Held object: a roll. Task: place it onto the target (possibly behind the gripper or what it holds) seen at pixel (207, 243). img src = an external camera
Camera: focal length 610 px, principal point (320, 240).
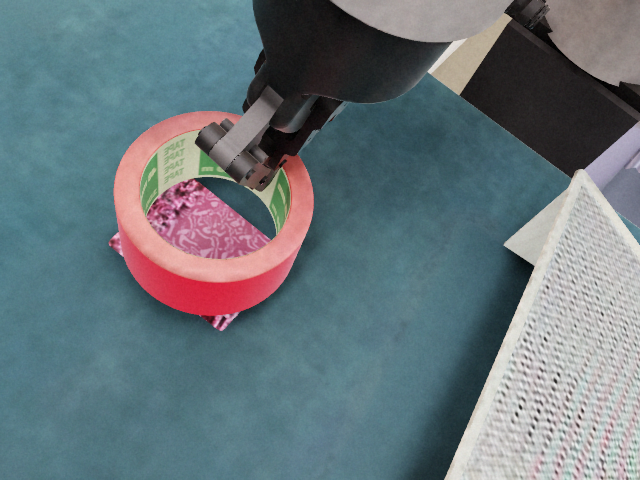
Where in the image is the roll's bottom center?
(211, 233)
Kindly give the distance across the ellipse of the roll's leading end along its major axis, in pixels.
176 px
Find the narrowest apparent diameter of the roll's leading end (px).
155 px
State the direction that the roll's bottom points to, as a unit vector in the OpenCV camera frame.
[-0.22, 0.44, 0.87]
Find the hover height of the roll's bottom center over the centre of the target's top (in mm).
19.2 mm
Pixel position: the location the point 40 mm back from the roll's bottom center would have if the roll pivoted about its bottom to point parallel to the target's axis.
(217, 199)
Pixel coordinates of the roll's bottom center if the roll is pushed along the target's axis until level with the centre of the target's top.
(209, 247)
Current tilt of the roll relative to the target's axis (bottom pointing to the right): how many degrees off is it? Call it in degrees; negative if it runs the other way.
1
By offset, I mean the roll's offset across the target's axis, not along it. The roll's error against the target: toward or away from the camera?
Toward
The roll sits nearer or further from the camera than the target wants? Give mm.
Nearer, 2.5 mm.
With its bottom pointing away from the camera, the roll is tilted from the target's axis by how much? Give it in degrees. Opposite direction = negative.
0
